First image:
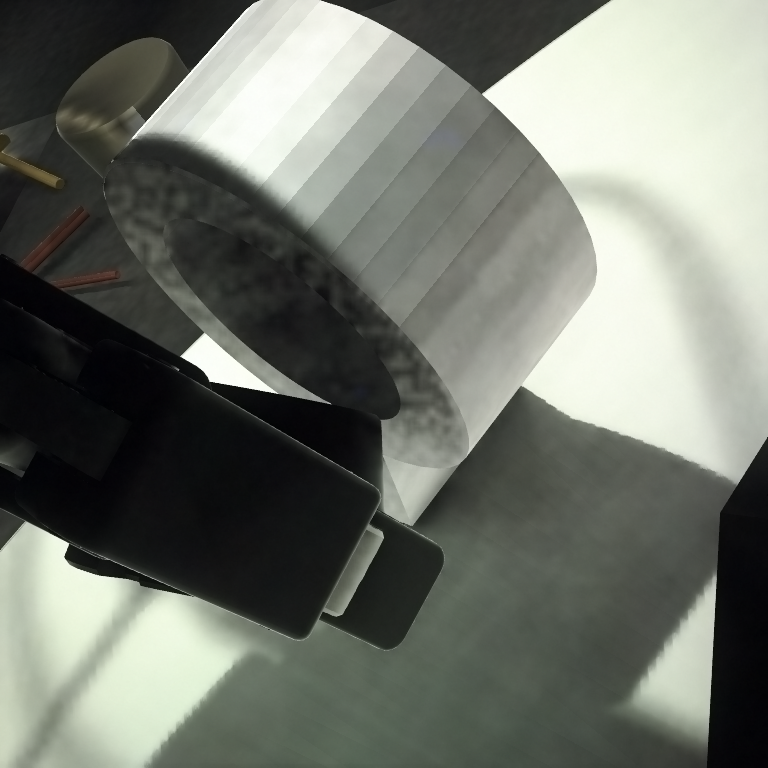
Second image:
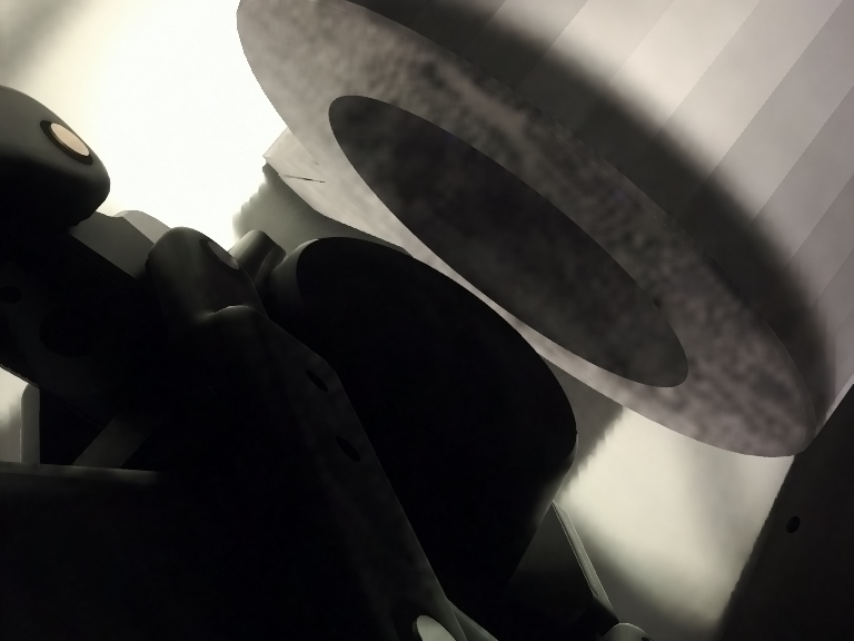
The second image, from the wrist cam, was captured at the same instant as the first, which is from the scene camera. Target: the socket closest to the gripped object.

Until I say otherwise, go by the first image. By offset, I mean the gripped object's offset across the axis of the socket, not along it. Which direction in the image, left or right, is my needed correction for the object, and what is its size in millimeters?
Left, 6 mm
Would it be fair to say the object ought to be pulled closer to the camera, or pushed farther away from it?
pulled
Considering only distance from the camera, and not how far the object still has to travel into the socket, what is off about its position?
It is too far from the camera
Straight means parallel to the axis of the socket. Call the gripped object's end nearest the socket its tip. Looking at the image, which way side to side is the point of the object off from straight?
Left
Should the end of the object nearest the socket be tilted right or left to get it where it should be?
right
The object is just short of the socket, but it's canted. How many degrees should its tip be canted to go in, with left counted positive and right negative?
-29°
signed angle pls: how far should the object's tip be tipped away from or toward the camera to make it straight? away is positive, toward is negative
+12°
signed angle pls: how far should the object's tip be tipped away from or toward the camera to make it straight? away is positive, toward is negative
+12°
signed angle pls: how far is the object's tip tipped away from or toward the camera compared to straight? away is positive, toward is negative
-12°
